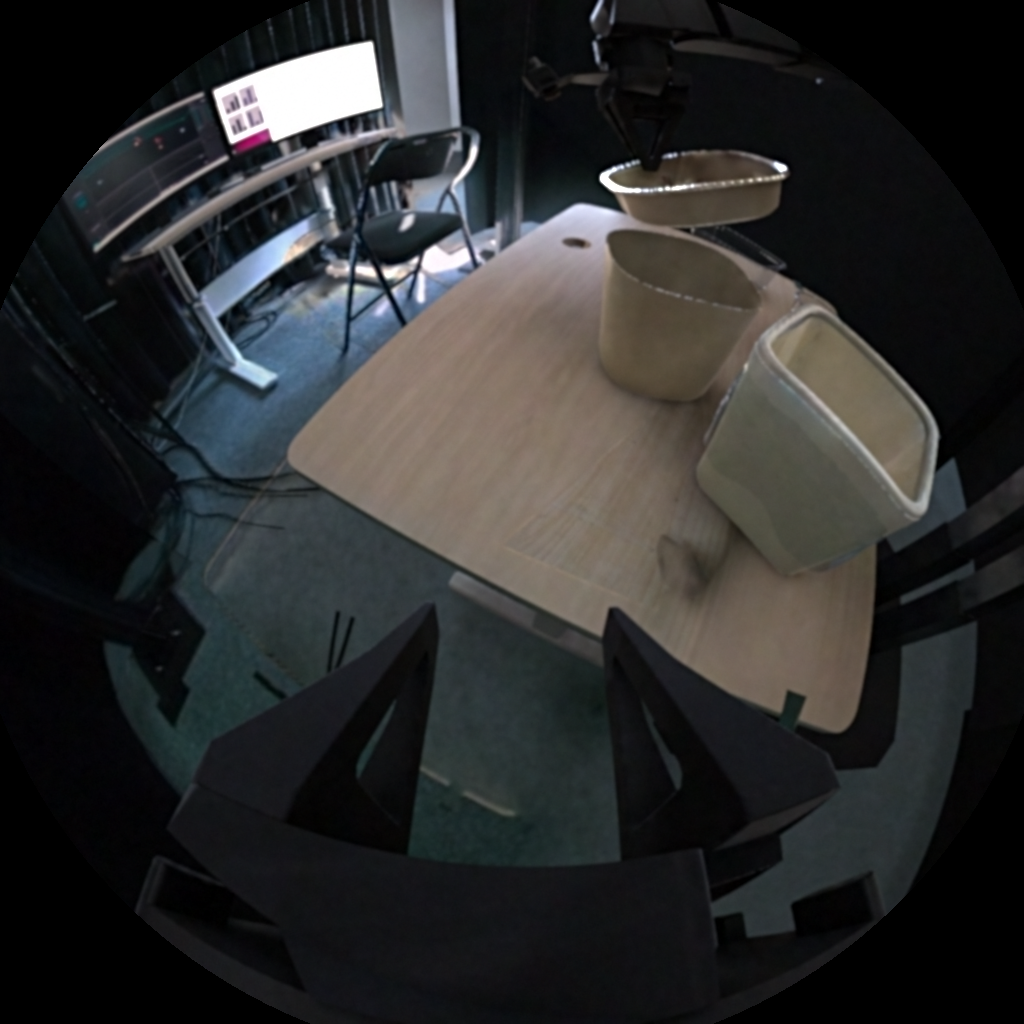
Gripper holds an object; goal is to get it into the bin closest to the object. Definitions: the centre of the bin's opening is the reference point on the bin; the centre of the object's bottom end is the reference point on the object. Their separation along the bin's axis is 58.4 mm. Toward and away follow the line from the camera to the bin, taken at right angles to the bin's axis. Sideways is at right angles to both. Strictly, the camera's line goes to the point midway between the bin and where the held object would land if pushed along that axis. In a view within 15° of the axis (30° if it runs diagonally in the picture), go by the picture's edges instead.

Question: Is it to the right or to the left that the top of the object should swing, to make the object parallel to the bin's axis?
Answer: Right
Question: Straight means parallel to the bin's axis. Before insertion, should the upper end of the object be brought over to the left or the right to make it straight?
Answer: right
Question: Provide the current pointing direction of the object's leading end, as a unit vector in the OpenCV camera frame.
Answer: [0.42, 0.49, 0.77]
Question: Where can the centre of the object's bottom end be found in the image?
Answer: (698, 203)
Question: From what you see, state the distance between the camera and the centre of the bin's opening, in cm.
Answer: 37.8 cm
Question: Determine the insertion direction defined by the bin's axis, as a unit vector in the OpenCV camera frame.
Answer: [0.00, 0.44, 0.90]
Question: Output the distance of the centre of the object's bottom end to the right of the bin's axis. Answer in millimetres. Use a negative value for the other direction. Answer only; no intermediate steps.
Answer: -3.6
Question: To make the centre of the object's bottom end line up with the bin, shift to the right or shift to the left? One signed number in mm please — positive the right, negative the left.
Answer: 3.6
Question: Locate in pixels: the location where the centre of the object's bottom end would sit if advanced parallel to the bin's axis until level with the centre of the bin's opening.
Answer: (682, 257)
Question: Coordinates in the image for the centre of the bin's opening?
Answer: (685, 262)
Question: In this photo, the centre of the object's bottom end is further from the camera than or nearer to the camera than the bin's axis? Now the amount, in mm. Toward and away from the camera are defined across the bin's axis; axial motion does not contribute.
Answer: Hard to tell from this view: somewhere between 3.0 mm further and 15.0 mm further. A closer look or another angle would help.
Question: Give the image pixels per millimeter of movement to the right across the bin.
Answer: 1.1
